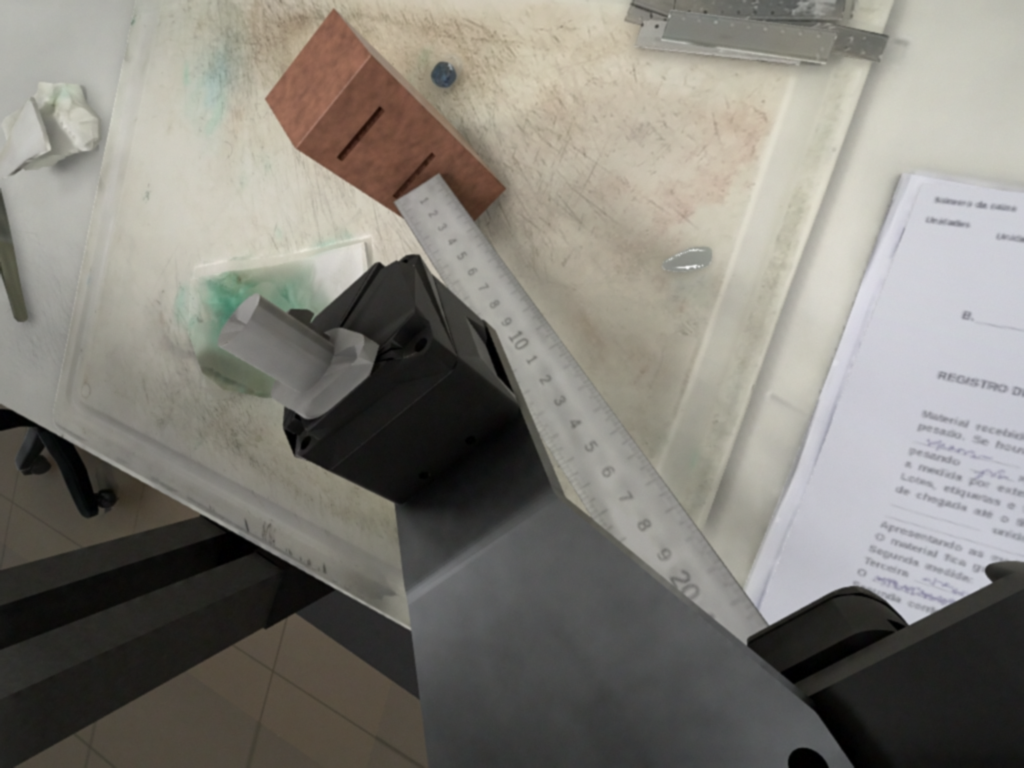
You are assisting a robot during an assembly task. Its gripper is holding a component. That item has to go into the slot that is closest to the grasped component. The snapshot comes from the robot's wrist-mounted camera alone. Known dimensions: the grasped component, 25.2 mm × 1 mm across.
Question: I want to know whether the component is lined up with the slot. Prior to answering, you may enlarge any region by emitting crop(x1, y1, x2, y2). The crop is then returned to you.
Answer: crop(320, 110, 530, 320)
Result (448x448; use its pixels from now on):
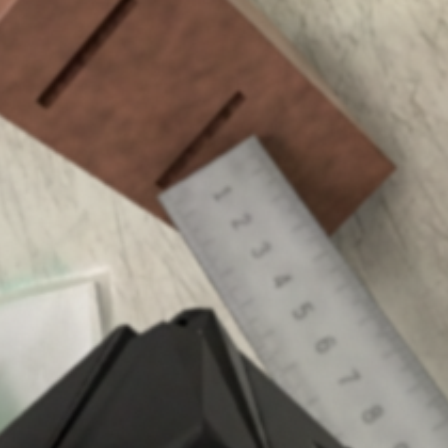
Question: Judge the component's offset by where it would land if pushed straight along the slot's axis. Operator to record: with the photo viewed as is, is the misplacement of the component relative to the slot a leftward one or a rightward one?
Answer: Leftward
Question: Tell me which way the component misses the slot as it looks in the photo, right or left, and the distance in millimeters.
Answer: Left, 2.3 millimeters
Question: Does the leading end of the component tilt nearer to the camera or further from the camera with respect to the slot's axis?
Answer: Further
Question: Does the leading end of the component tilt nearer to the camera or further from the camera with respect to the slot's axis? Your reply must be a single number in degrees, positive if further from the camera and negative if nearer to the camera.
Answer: +5
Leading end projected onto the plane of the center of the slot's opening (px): (192, 148)
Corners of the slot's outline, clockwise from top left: (238, 90), (247, 98), (163, 190), (154, 183)
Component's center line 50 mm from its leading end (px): (304, 312)
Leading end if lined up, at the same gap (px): (214, 159)
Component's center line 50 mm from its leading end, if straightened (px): (317, 319)
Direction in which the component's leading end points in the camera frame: [-0.47, -0.75, 0.47]
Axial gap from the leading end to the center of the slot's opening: 0.68 cm
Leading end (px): (206, 167)
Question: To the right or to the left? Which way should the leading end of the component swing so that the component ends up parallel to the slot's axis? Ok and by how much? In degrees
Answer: Left, 1°
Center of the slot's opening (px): (200, 141)
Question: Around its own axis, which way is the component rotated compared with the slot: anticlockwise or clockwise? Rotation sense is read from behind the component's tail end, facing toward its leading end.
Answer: Clockwise
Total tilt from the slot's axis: 5°
